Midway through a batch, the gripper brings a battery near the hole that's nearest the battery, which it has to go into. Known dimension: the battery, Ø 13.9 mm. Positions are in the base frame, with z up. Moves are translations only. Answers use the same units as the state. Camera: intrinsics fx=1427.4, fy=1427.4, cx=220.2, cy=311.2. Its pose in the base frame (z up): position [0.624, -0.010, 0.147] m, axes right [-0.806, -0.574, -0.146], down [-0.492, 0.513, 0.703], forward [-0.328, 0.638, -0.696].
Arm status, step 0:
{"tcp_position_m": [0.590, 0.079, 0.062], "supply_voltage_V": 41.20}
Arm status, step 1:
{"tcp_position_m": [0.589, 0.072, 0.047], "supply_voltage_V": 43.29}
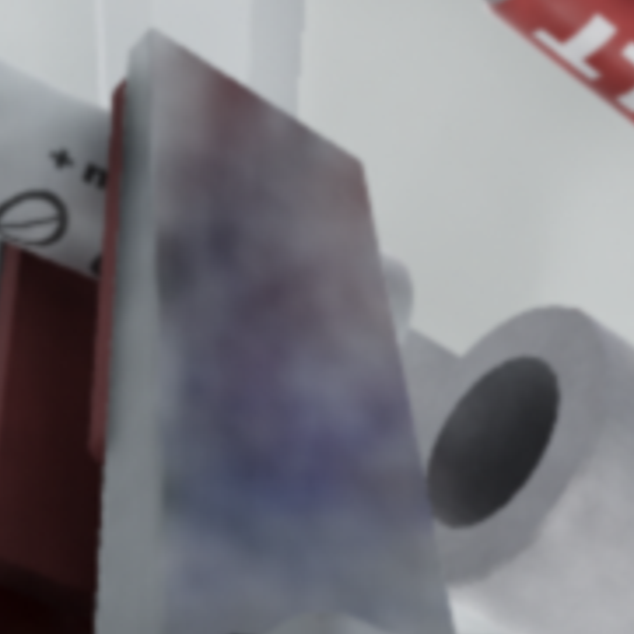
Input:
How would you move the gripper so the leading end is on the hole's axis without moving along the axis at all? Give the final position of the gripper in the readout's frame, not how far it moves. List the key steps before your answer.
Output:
Now at [0.589, 0.072, 0.047]
Move by [0.000, 0.001, 0.005]
x: 0.589 + 0.000 = 0.589
y: 0.072 + 0.001 = 0.073
z: 0.047 + 0.005 = 0.052
So: [0.589, 0.073, 0.052]
